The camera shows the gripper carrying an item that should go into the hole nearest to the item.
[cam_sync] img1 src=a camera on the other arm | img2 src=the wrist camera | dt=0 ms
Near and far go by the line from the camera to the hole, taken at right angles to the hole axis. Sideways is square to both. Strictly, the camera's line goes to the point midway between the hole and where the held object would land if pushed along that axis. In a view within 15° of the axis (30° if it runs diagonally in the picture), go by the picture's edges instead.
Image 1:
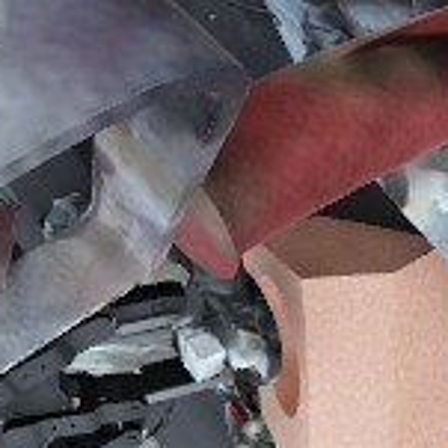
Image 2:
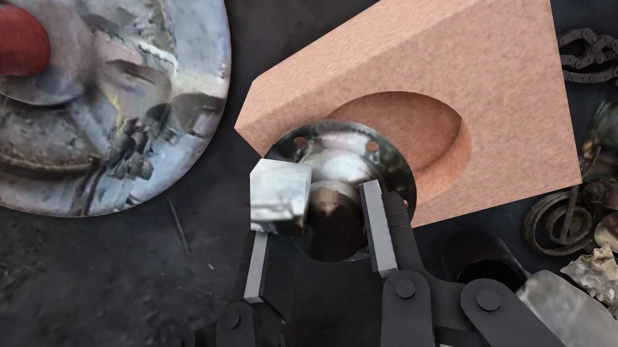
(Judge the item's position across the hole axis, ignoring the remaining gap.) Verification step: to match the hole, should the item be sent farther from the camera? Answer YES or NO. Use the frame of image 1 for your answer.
YES
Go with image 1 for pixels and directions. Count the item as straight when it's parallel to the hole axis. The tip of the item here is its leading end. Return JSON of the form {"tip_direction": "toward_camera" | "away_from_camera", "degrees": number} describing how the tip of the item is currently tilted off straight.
{"tip_direction": "away_from_camera", "degrees": 14.4}
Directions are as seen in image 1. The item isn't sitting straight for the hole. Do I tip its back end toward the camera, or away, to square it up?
Away
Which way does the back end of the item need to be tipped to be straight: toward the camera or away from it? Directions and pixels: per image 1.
The back end needs to be tipped away from the camera.
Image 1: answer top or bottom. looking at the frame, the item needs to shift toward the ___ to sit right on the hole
bottom
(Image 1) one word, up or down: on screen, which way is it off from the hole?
up
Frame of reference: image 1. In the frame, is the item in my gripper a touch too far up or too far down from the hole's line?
up
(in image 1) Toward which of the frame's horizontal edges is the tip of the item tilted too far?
Toward the top edge
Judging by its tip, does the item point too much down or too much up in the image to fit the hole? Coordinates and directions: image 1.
up
